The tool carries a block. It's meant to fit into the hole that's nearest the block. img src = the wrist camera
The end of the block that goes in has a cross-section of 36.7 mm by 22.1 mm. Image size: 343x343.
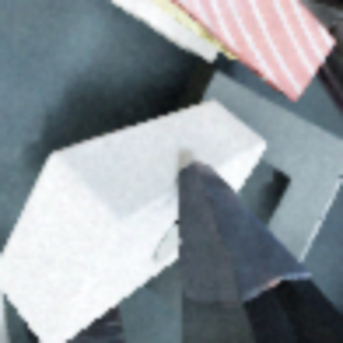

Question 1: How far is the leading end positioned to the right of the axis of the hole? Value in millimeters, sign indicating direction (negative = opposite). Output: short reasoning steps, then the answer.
Leading end at [212, 165], hole at [232, 211]
Gap along the axis ≈ 10.4 mm
Pushed straight in, it lands at [220, 164]
Its miss has a component of 10.3 px to the left
Scale that way ≈ 3.0 px/mm
Offset = 10.3 / 3.0 = 3.4 mm
So: -3.4

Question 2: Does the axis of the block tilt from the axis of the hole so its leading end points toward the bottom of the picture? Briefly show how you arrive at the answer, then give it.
Leading end at [212, 165]
50 mm back along its center line: [112, 219]
If it were straight, that would be at [158, 169]
The difference has a component of 52.3 px toward the bottom of the picture
At about 4.52 px/mm, that's 52.3 / 4.52 = 11.6 mm
Its rear end leans asin(11.6 / 50) = 13° that way, so its leading end points toward the top of the picture
So: no

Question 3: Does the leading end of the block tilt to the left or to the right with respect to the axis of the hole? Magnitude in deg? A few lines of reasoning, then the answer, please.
Leading end at [212, 165]
50 mm back along its center line: [112, 219]
If it were straight, that would be at [158, 169]
The difference has a component of 49.9 px to the left
At about 3.96 px/mm, that's 49.9 / 3.96 = 12.6 mm
Its rear end leans asin(12.6 / 50) = 15° that way, so its leading end points to the right
So: 15° right

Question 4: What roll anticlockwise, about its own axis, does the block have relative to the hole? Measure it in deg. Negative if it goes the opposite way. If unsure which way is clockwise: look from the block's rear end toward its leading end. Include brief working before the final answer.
Across its leading end, its midline runs from [187, 142] to [239, 189]
Matched to the hole, that would run from [185, 146] to [242, 185]
So it's rolled about 8° clockwise
So: -8

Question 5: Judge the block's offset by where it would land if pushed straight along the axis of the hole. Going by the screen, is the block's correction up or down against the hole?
The correction is down on the screen.

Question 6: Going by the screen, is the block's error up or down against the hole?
The error is up on the screen.

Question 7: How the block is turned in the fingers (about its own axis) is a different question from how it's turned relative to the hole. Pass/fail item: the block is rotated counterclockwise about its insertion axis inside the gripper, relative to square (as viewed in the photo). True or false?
True

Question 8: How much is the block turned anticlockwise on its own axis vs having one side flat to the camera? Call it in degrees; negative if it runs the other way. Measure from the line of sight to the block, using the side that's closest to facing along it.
26

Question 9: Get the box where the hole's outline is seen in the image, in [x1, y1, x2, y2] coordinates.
[174, 139, 292, 287]

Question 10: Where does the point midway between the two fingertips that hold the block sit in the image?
[144, 212]

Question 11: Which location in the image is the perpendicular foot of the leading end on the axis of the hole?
[224, 214]
